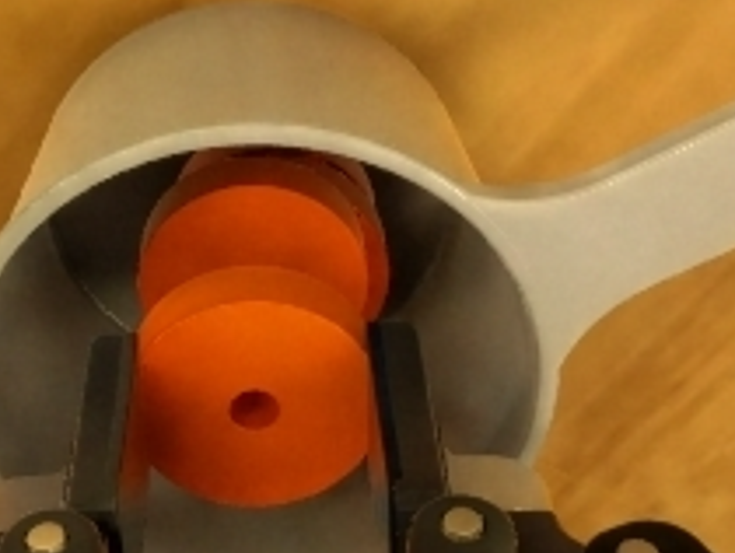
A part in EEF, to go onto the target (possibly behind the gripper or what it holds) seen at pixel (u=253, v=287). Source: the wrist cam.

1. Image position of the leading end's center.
[253, 368]

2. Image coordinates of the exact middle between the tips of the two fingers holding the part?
[254, 378]

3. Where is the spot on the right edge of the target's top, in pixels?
[369, 285]

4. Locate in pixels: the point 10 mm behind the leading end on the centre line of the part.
[254, 410]

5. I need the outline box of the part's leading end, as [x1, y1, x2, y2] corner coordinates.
[130, 263, 377, 463]

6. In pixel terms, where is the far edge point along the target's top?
[255, 380]

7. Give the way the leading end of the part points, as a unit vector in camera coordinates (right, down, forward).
[0.01, -0.56, 0.83]

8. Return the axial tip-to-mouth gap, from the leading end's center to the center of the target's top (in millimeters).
19.1 mm

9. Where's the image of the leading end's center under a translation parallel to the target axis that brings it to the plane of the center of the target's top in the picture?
[252, 297]

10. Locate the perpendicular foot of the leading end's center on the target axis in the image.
[254, 358]

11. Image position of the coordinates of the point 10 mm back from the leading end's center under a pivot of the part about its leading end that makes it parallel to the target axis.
[254, 411]

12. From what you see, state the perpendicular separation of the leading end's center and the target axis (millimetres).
1.9 mm
